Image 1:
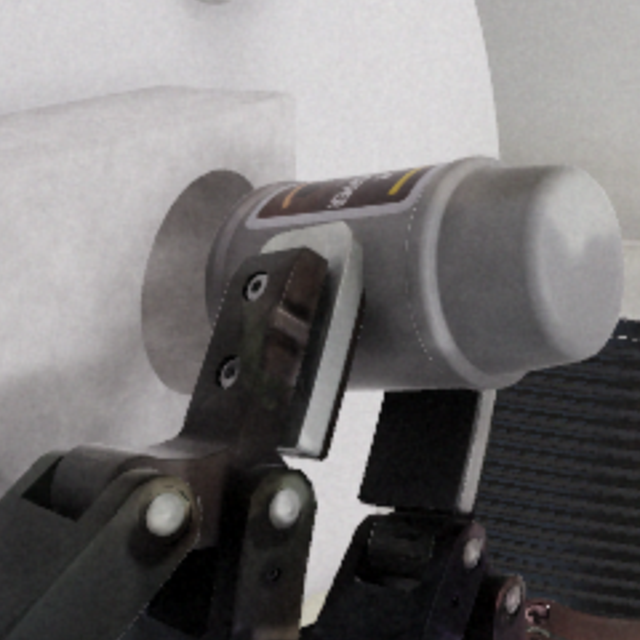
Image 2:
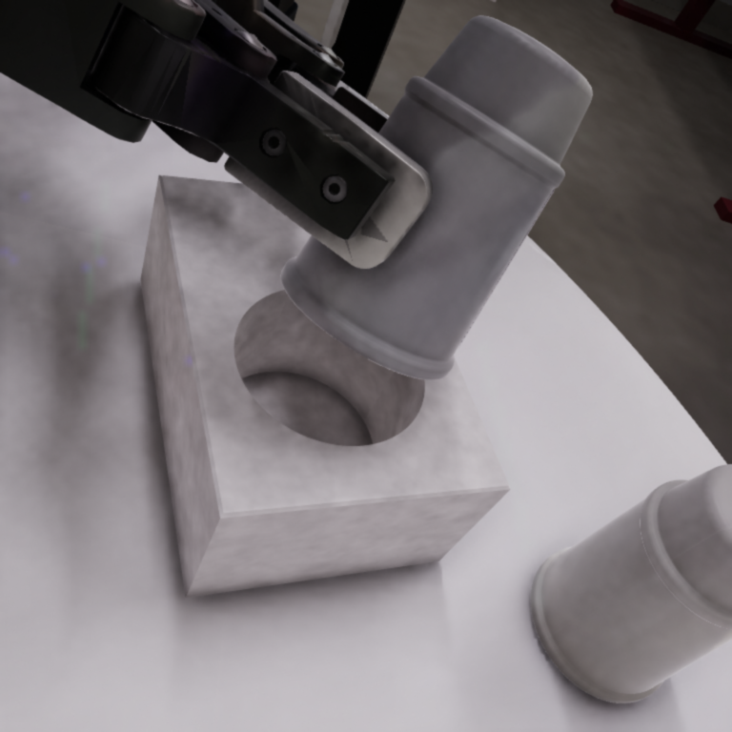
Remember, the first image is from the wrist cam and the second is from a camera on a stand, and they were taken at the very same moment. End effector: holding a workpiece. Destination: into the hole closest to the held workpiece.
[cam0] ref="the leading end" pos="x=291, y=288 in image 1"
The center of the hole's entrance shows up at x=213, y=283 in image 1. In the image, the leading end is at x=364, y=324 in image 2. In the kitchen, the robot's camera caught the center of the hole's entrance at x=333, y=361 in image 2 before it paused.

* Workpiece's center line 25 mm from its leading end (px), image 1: x=380, y=285
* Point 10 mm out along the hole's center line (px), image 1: x=253, y=292
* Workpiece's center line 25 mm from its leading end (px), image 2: x=420, y=231
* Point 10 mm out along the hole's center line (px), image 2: x=345, y=335
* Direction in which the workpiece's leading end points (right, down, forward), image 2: [-0.49, 0.80, 0.34]
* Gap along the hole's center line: 0.0175 m
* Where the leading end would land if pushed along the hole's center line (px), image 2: x=340, y=370
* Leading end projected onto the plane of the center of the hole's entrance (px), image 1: x=220, y=274
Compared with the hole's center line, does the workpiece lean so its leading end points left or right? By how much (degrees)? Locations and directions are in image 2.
3° left
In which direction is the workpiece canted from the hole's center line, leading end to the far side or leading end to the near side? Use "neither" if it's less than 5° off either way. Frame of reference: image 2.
Near side
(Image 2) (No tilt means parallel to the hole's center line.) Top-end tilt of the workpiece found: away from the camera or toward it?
The top end is tilted 26° away from the camera.
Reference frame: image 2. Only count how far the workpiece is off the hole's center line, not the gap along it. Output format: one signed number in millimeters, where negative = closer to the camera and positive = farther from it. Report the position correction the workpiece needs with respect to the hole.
1.6
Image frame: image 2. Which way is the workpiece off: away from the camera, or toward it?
toward
